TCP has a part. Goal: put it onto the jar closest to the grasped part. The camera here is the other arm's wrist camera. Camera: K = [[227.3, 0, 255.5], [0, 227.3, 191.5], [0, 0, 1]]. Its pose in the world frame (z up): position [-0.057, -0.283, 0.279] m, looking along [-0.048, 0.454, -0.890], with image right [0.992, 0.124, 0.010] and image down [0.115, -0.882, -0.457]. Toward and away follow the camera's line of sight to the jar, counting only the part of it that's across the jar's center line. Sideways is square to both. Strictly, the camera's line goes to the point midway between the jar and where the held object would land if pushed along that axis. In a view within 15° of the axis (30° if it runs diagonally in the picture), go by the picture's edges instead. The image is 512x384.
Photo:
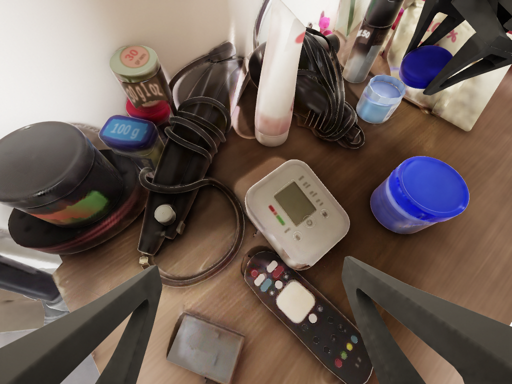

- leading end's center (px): (424, 71)
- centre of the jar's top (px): (387, 86)
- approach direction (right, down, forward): [-0.01, 0.46, 0.89]
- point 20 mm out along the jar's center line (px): (394, 74)
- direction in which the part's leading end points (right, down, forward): [0.33, 0.30, 0.90]
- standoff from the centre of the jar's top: 35 mm
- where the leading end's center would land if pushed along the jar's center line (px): (408, 93)
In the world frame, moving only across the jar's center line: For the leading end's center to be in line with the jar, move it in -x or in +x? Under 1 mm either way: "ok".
-x
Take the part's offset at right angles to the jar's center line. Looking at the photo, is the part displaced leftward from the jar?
No
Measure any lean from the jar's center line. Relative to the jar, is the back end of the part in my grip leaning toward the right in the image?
No
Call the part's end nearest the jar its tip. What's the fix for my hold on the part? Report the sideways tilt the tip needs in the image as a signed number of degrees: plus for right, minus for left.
-11°
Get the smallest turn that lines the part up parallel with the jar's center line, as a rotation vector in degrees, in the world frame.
[-11, 19, 0]
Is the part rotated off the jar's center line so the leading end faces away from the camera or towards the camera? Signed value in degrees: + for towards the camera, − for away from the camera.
-19
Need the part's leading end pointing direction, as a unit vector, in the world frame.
[0.32, 0.18, -0.93]
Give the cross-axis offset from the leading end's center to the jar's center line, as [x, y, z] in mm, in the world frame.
[-27.9, 11.8, 0.0]
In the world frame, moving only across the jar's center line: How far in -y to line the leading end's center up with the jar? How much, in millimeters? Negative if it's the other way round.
-12
